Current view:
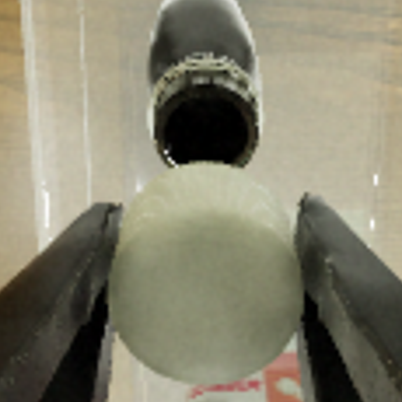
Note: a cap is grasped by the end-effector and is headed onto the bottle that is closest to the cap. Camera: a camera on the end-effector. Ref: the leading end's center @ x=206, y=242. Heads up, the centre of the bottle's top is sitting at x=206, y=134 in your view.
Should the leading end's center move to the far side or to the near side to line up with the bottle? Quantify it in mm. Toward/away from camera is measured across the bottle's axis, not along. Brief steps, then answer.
Leading end at x=206, y=242, bottle at x=206, y=134
Gap along the axis ≈ 33.0 mm
Pushed straight on, it lands at x=204, y=161
Its miss has a component of 26.4 px to the far side
Scale that way ≈ 4.06 px/mm
Offset = 26.4 / 4.06 = 6.5 mm
=> near side, 6.5 mm
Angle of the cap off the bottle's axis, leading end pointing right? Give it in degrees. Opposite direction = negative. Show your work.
Leading end at x=206, y=242
10 mm back along its center line: x=205, y=278
If it were straight, that would be at x=206, y=280
The difference has a component of 1.0 px left
At about 6.52 px/mm, that's 1.0 / 6.52 = 0.2 mm
Its back end leans asin(0.2 / 10) = 1° that way, so its leading end points right
=> +1
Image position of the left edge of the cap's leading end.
x=120, y=244
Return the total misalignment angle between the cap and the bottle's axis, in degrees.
2°
